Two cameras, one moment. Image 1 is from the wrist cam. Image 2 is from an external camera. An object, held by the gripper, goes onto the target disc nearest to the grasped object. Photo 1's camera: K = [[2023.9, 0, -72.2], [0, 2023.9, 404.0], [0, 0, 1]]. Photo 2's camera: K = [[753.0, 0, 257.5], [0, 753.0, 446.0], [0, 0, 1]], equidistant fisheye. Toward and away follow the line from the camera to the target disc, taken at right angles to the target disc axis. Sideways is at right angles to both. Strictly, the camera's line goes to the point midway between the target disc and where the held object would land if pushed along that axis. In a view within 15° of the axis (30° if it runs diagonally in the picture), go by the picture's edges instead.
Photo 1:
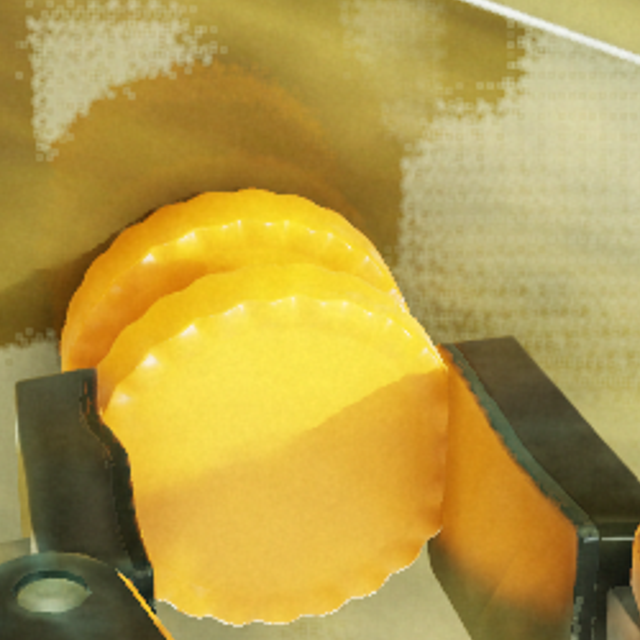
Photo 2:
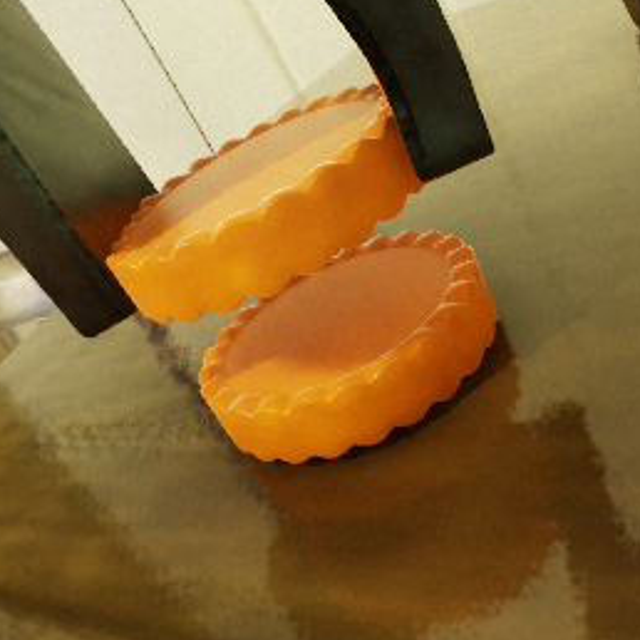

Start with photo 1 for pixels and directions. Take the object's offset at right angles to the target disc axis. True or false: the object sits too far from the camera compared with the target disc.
False

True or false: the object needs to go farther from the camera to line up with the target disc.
True
